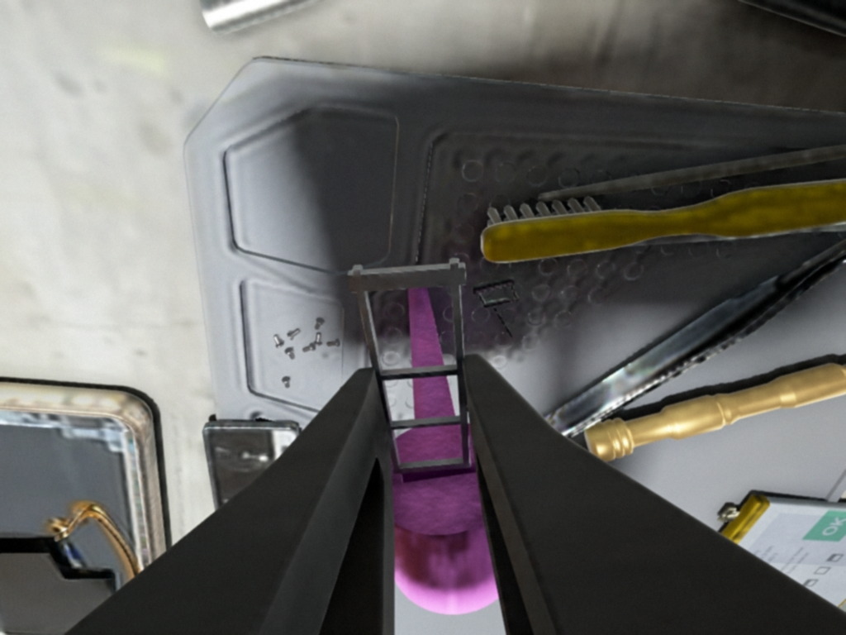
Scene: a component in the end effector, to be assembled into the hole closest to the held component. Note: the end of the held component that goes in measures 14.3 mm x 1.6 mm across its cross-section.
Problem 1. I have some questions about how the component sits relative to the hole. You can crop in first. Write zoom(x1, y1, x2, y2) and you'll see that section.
zoom(260, 250, 570, 560)
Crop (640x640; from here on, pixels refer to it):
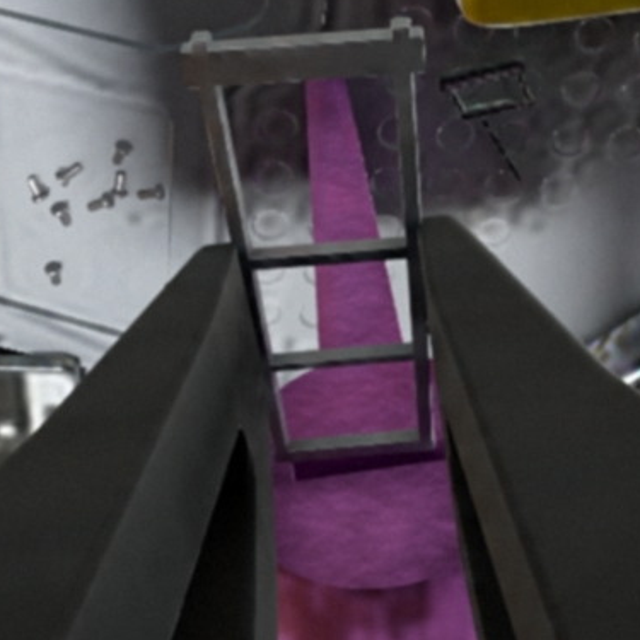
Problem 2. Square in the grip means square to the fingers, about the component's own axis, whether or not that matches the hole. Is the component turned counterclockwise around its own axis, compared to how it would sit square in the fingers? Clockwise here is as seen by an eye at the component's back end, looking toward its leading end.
No
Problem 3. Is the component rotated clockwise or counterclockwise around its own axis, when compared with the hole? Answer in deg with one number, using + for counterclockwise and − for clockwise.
-7.1
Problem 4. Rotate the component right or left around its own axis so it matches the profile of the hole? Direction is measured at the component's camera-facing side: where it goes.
Right
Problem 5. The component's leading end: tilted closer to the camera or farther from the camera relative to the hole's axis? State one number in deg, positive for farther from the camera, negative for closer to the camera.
-0.5
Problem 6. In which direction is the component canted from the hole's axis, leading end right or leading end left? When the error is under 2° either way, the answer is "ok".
ok
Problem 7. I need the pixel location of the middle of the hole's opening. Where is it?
(376, 459)
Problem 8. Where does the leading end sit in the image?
(355, 455)
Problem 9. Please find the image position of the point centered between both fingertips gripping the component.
(337, 291)
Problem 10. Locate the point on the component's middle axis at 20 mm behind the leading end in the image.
(330, 280)
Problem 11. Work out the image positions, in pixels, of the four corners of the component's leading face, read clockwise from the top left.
(276, 451), (436, 445), (436, 459), (274, 465)
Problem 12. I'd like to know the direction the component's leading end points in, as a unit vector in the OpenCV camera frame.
[0.11, 0.83, 0.55]
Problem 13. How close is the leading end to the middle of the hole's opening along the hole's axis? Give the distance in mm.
1 mm
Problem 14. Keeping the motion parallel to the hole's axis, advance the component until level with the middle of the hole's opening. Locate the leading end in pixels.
(356, 463)
